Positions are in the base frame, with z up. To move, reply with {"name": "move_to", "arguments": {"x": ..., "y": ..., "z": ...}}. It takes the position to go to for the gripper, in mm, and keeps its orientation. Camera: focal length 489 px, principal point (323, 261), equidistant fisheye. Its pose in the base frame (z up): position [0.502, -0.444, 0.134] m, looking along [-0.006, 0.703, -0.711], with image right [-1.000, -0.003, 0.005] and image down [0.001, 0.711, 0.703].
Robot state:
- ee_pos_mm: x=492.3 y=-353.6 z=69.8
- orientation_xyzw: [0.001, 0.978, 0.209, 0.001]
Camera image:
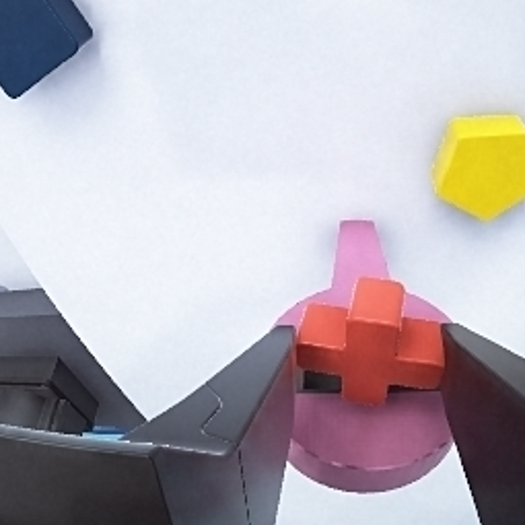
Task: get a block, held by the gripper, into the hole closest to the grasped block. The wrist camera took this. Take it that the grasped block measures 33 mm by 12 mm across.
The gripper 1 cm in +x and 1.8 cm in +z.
{"name": "move_to", "arguments": {"x": 502.3, "y": -353.6, "z": 87.8}}

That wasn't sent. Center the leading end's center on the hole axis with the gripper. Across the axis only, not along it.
{"name": "move_to", "arguments": {"x": 490.7, "y": -353.6, "z": 61.1}}

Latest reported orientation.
[0.001, 0.978, 0.209, 0.001]
